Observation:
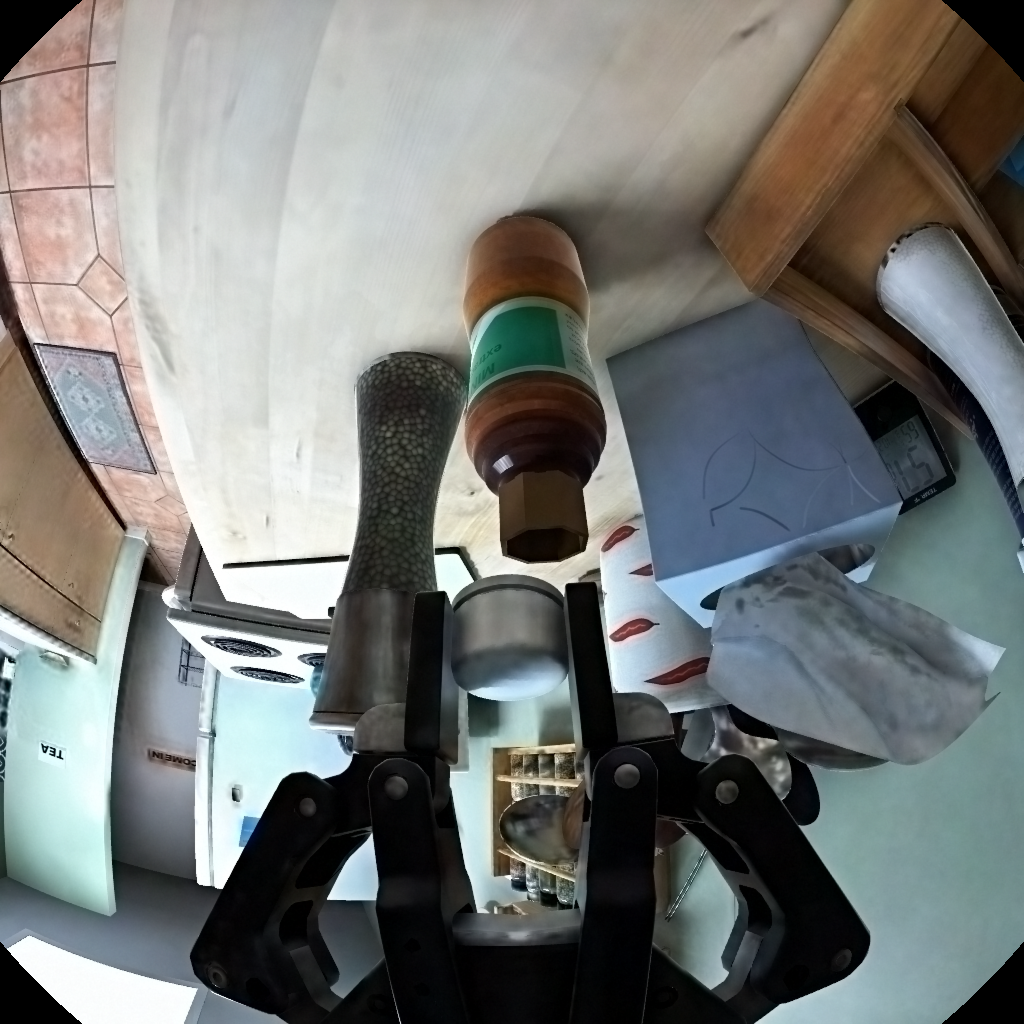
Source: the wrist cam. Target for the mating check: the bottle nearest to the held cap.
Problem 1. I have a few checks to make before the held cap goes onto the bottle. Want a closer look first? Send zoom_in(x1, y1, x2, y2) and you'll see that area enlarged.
zoom_in(370, 460, 620, 710)
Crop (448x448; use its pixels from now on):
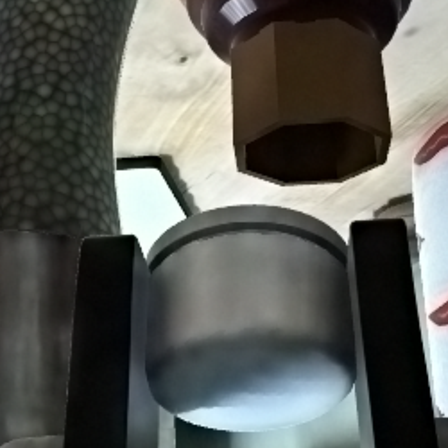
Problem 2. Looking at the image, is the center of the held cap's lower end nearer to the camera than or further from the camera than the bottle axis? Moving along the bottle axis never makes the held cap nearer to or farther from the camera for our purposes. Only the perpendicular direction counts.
Further
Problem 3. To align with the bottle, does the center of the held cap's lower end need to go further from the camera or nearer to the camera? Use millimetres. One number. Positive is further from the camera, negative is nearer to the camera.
-2.8
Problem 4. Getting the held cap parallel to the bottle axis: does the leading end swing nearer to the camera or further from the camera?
Nearer
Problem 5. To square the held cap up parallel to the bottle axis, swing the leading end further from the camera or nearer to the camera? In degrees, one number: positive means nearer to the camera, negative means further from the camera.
20
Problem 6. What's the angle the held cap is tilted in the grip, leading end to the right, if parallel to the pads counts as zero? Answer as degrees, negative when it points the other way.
0
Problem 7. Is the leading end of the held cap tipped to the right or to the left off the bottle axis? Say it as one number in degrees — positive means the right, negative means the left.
-1
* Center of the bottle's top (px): (312, 154)
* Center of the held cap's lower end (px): (248, 272)
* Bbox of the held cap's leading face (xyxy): [144, 202, 352, 328]
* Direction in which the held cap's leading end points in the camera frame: [-0.03, -0.65, 0.76]
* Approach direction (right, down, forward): [-0.04, -0.87, 0.49]
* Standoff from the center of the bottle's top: 16.8 mm
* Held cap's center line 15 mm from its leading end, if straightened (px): (252, 374)
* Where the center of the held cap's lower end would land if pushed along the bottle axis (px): (244, 166)
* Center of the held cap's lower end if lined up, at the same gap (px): (320, 262)
